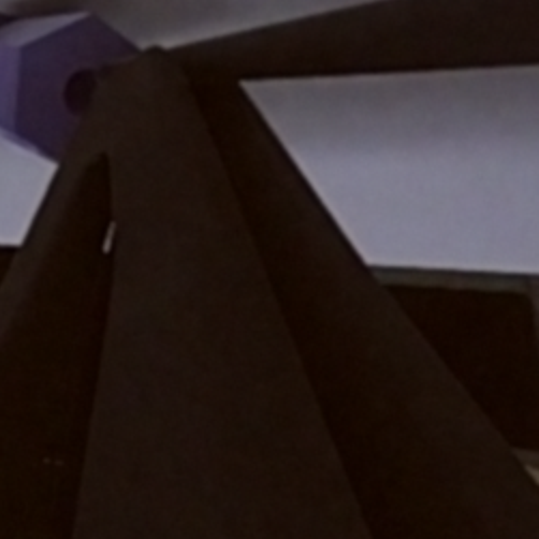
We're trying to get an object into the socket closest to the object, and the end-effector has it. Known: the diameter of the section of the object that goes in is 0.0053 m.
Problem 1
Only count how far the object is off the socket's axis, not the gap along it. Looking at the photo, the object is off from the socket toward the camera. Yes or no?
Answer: No
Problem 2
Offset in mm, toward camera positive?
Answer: -2.4 mm
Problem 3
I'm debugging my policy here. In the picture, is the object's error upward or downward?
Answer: Upward
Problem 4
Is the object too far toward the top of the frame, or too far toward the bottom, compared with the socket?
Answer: Too far toward the top
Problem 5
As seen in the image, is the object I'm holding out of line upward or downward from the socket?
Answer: upward
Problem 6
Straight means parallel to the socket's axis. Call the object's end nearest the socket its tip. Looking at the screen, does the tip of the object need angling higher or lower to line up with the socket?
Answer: Higher
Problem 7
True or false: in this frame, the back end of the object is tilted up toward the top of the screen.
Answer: True
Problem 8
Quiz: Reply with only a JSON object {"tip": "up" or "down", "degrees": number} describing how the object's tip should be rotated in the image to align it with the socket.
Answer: {"tip": "up", "degrees": 5.5}
